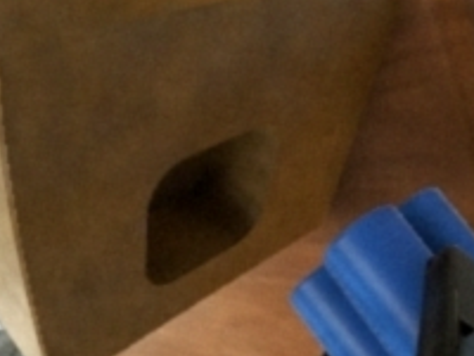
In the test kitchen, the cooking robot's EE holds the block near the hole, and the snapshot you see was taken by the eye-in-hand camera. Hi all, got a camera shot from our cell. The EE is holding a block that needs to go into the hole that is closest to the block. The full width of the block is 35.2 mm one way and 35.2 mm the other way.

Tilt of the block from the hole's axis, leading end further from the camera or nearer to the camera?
Nearer
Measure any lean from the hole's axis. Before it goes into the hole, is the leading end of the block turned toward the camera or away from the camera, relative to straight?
toward
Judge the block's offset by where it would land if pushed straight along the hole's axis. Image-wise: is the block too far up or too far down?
Too far up
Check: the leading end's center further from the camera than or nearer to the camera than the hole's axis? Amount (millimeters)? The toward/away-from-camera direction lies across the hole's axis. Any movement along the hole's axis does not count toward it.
4 mm further
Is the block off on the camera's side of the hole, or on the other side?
the other side
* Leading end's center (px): [363, 243]
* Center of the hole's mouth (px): [213, 207]
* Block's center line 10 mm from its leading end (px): [390, 278]
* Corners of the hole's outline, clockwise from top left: [149, 173], [287, 115], [258, 232], [145, 298]
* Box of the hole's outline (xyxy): [145, 115, 287, 298]
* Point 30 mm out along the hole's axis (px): [301, 285]
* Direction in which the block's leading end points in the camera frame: [-0.59, -0.78, 0.22]
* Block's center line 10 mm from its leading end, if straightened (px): [397, 271]
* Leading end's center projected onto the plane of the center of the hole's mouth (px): [261, 162]
